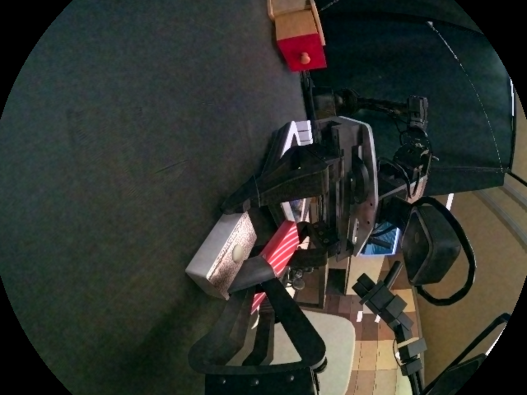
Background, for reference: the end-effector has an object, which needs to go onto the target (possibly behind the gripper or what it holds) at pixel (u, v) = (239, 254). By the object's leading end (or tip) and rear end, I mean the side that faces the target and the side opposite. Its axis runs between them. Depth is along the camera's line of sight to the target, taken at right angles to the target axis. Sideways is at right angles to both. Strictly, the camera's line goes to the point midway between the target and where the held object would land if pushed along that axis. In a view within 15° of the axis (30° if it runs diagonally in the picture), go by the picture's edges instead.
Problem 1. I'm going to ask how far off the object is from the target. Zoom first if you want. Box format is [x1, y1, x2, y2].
[170, 180, 330, 340]
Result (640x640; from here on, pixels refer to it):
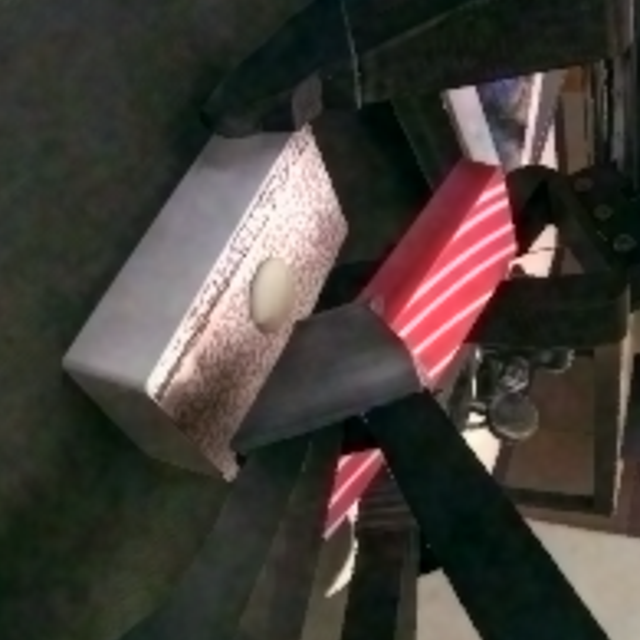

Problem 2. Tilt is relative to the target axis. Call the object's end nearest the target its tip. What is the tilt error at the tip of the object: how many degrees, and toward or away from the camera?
9° away from the camera

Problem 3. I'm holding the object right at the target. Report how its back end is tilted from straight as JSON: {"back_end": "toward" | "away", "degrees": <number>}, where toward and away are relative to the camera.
{"back_end": "toward", "degrees": 9}

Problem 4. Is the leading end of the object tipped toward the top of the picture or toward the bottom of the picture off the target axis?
Up

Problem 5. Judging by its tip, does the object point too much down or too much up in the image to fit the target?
up
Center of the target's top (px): [277, 296]
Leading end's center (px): [379, 332]
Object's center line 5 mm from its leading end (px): [401, 340]
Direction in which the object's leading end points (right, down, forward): [-0.81, -0.10, 0.58]
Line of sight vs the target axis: 61°
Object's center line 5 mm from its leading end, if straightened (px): [404, 335]
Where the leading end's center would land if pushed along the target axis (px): [277, 317]
